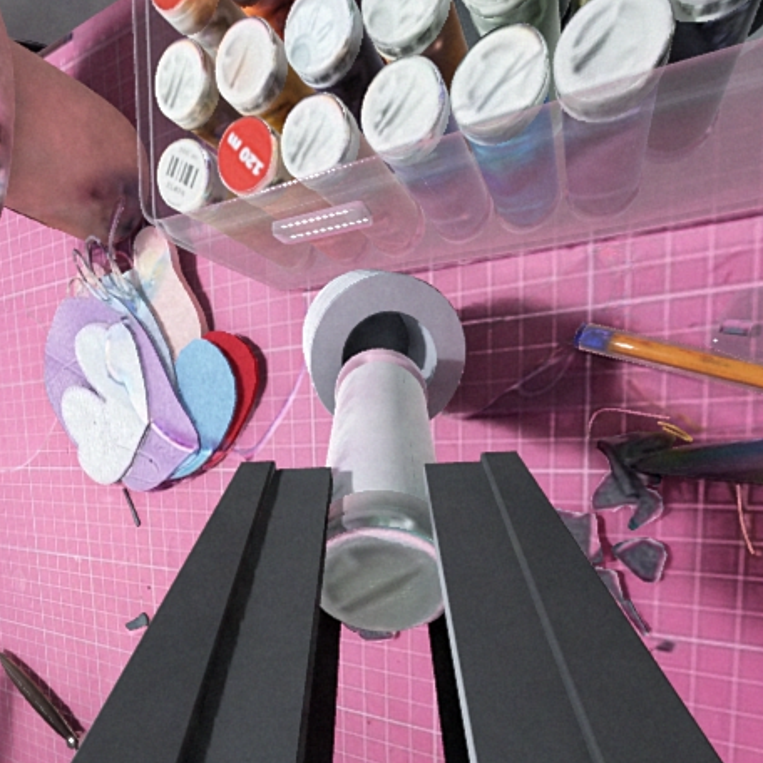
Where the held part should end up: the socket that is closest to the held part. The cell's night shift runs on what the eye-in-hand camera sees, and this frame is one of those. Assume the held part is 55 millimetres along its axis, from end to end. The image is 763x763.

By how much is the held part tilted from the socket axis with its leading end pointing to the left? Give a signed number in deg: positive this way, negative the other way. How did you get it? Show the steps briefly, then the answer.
Leading end at [381, 391]
50 mm back along its center line: [378, 546]
If it were straight, that would be at [461, 498]
The difference has a component of 77.5 px to the left
At about 7.63 px/mm, that's 77.5 / 7.63 = 10.2 mm
Its tail end leans asin(10.2 / 50) = 12° that way, so its leading end points to the right
So: -12
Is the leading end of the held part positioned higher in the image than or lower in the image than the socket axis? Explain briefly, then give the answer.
Leading end at [381, 391], socket at [389, 361]
Gap along the axis ≈ 4.5 mm
Pushed straight in, it lands at [377, 386]
Its miss has a component of 23.9 px toward the bottom of the picture
Scale that way ≈ 4.44 px/mm
Offset = 23.9 / 4.44 = 5.4 mm
So: Lower
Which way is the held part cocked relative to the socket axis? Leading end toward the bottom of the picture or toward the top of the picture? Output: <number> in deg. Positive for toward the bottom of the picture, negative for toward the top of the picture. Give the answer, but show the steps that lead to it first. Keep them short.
Leading end at [381, 391]
50 mm back along its center line: [378, 546]
If it were straight, that would be at [461, 498]
The difference has a component of 46.8 px toward the bottom of the picture
At about 6.73 px/mm, that's 46.8 / 6.73 = 7.0 mm
Its tail end leans asin(7.0 / 50) = 8° that way, so its leading end points toward the top of the picture
So: -8
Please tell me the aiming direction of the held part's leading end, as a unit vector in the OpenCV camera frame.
[0.03, -0.57, 0.82]
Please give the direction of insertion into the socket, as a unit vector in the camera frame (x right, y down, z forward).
[-0.17, -0.45, 0.88]
